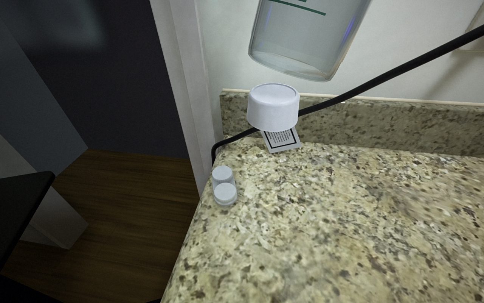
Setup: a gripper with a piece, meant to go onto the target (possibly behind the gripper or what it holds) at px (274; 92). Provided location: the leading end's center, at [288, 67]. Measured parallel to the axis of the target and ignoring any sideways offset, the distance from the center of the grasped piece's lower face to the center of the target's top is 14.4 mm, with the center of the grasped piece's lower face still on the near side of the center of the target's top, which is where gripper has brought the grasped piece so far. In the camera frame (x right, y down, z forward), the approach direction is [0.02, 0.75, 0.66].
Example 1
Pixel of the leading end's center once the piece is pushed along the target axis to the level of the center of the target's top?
[285, 89]

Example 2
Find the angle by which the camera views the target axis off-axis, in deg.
65.0

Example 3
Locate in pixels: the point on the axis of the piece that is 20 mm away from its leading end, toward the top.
[301, 32]

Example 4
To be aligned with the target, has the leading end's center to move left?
yes

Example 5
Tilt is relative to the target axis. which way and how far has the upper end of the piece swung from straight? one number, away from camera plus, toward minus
+10.2°

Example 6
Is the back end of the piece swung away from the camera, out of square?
Yes

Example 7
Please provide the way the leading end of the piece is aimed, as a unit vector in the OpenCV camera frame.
[-0.25, 0.81, 0.54]

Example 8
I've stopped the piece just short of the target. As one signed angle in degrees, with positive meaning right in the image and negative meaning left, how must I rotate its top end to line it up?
-13.6°

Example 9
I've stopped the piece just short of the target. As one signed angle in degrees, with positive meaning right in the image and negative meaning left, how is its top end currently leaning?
13.6°

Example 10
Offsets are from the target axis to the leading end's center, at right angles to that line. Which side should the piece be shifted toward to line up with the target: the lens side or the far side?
the lens side

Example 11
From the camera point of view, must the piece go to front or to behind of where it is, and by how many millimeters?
To front, 6 mm

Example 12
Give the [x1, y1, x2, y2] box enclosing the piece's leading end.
[247, 54, 330, 83]

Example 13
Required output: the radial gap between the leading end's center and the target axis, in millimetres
10
